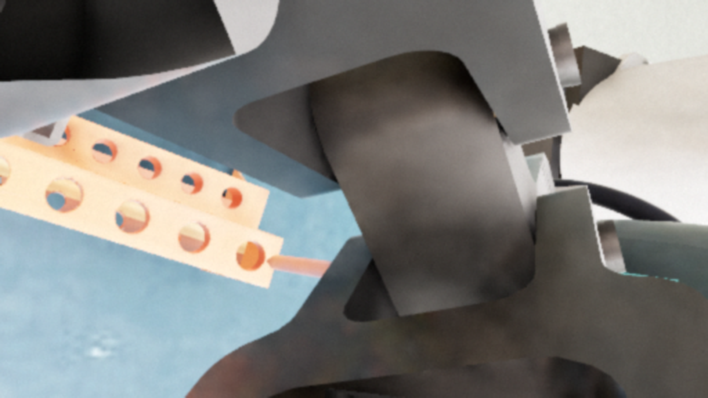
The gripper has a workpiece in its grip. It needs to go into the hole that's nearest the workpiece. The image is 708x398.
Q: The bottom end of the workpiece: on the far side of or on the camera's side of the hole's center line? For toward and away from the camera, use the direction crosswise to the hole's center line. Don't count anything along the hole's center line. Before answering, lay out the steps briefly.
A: Leading end at (269, 261), hole at (251, 255)
Gap along the axis ≈ 16.5 mm
Pushed straight in, it lands at (254, 258)
Its miss has a component of 4.4 px away from the camera
Scale that way ≈ 2.26 px/mm
Offset = 4.4 / 2.26 = 1.9 mm
Final answer: Far side
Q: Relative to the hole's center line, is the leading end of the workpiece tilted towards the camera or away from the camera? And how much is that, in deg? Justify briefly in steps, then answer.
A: If it were straight, the workpiece would be seen about 22° from end-on
It's seen about 18° from end-on
Its tail end leans 22 - 18 = 4° towards the camera, so its leading end points away from the camera
Final answer: Away, 4 degrees
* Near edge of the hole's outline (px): (236, 253)
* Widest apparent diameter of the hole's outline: 30 px
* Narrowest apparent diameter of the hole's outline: 28 px
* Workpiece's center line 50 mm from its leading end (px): (316, 268)
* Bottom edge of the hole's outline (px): (248, 270)
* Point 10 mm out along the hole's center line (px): (259, 257)
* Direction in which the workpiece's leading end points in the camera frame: [-0.43, 0.04, 0.90]
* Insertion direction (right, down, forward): [-0.49, 0.03, 0.87]
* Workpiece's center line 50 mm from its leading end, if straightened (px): (325, 270)
